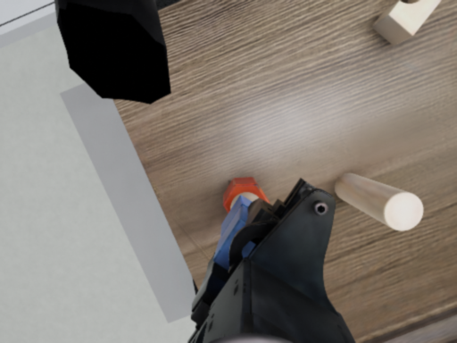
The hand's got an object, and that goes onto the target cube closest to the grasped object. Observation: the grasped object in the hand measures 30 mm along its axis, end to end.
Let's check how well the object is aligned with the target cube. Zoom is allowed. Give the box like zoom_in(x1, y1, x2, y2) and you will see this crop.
zoom_in(200, 180, 300, 280)
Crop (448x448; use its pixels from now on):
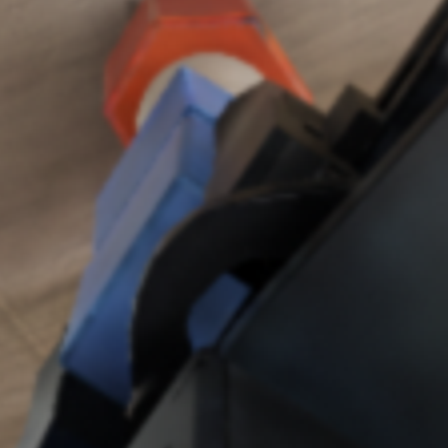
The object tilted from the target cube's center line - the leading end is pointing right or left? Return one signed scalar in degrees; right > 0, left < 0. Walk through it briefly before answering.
Leading end at [217, 247]
20 mm back along its center line: [217, 302]
If it were straight, that would be at [229, 304]
The difference has a component of 11.6 px left
At about 7.76 px/mm, that's 11.6 / 7.76 = 1.5 mm
Its back end leans asin(1.5 / 20) = 4° that way, so its leading end points right
Answer: 4
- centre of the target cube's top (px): [216, 229]
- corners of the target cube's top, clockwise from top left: [190, 101], [345, 195], [241, 353], [88, 262]
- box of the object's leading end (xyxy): [79, 110, 357, 381]
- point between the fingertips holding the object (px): [217, 264]
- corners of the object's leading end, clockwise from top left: [185, 110], [357, 220], [247, 381], [79, 274]
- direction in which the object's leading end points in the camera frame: [0.07, -0.12, 0.99]
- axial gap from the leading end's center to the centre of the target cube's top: 12.0 mm
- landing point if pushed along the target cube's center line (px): [210, 219]
